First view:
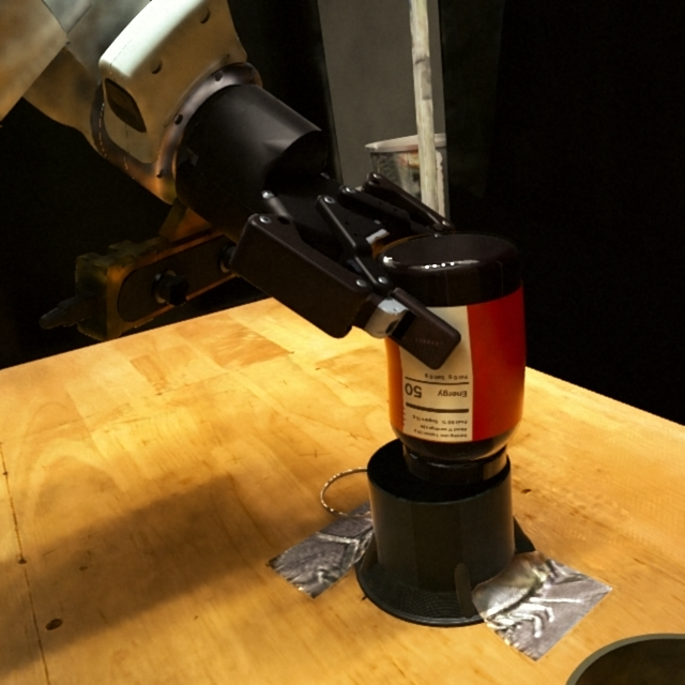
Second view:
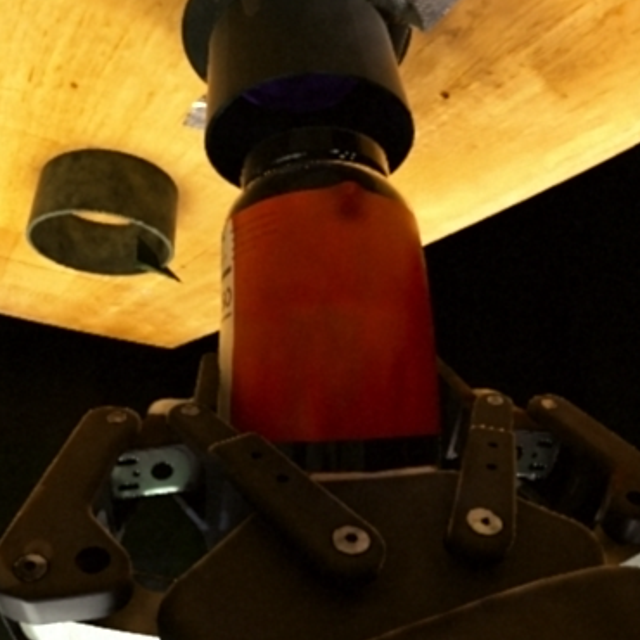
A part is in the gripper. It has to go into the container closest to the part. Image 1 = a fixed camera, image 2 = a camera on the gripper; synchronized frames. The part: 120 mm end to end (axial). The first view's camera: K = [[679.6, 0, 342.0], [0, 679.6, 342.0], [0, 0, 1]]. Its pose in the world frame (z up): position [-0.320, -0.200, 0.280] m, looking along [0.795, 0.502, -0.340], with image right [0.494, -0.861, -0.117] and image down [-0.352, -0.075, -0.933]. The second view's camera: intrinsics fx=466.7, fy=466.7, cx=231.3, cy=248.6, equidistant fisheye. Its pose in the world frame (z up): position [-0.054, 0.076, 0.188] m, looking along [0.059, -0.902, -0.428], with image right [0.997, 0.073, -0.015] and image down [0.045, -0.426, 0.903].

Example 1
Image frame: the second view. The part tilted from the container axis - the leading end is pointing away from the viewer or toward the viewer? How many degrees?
Toward, 1 deg
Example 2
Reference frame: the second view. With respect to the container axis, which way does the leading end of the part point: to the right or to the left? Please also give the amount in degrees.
0 deg
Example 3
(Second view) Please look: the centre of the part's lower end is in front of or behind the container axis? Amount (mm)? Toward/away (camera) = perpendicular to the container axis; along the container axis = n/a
Behind, 9.8 mm
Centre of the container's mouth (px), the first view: (437, 463)
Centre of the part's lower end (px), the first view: (454, 456)
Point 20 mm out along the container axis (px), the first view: (434, 431)
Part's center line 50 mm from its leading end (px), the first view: (450, 374)
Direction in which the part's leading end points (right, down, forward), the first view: [0.10, 0.93, 0.35]
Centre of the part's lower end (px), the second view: (314, 171)
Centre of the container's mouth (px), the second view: (310, 148)
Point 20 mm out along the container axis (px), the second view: (314, 193)
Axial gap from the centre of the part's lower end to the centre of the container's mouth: 3.9 mm
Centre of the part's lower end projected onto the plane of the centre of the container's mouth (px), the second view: (313, 163)
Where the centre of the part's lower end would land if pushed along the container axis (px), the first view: (455, 463)
